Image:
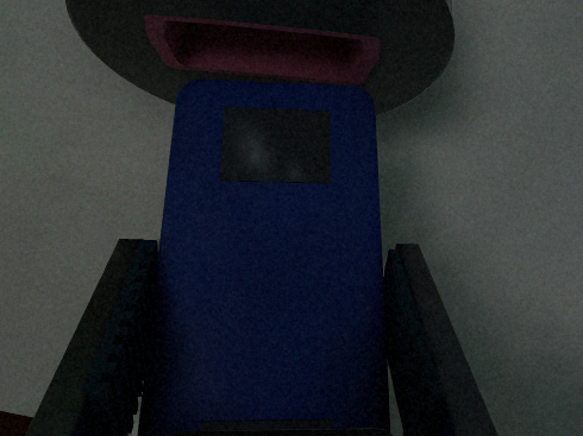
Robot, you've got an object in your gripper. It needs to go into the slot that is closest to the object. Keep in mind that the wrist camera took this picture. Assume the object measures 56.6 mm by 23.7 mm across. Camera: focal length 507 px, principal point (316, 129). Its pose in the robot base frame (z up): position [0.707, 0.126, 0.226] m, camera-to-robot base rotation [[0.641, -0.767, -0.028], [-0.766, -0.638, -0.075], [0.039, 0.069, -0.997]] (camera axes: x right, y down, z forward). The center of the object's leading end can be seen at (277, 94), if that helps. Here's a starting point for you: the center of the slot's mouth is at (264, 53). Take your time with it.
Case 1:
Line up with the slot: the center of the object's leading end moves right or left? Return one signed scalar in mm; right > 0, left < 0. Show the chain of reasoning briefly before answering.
Leading end at (277, 94), slot at (264, 53)
Gap along the axis ≈ 10.8 mm
Pushed straight in, it lands at (280, 63)
Its miss has a component of 17.8 px right
Scale that way ≈ 3.34 px/mm
Offset = 17.8 / 3.34 = 5.3 mm
Answer: -5.3
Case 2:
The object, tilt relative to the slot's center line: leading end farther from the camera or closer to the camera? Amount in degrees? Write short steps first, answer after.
Leading end at (277, 94)
50 mm back along its center line: (271, 267)
If it were straight, that would be at (258, 266)
The difference has a component of 0.7 px farther from the camera
At about 0.58 px/mm, that's 0.7 / 0.58 = 1.2 mm
Its back end leans asin(1.2 / 50) = 1° that way, so its leading end points closer to the camera
Answer: 1° closer
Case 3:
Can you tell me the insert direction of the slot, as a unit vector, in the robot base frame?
[0.73, 0.50, -0.46]
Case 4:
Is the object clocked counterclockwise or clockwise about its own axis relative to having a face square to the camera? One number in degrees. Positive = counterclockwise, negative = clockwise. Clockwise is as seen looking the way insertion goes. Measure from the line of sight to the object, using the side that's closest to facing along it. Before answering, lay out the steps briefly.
Across its leading end, its midline runs from (191, 90) to (361, 98)
Square to the camera, that would run from (191, 91) to (361, 97)
So it's rolled about 1° clockwise
Answer: -1
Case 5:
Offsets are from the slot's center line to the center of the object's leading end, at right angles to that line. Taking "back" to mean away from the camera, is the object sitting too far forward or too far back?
too far back
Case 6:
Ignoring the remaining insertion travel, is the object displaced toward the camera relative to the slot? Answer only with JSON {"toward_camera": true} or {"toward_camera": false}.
{"toward_camera": false}
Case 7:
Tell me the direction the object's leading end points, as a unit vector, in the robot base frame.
[0.70, 0.56, -0.44]
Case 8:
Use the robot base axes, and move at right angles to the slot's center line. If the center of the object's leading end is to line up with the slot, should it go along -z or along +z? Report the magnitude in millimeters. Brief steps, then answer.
Move right ≈ -5.3 mm, along [0.54, -0.84, -0.05]
Move farther from the camera ≈ -4.5 mm, along [-0.41, -0.21, -0.89]
z: -5.3 × -0.05 + -4.5 × -0.89 = 4.3 mm
Answer: 4.3 mm +z
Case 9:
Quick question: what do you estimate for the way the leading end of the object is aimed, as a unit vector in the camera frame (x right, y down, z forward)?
[0.00, -0.93, 0.37]
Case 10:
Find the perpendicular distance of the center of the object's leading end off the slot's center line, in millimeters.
7.0
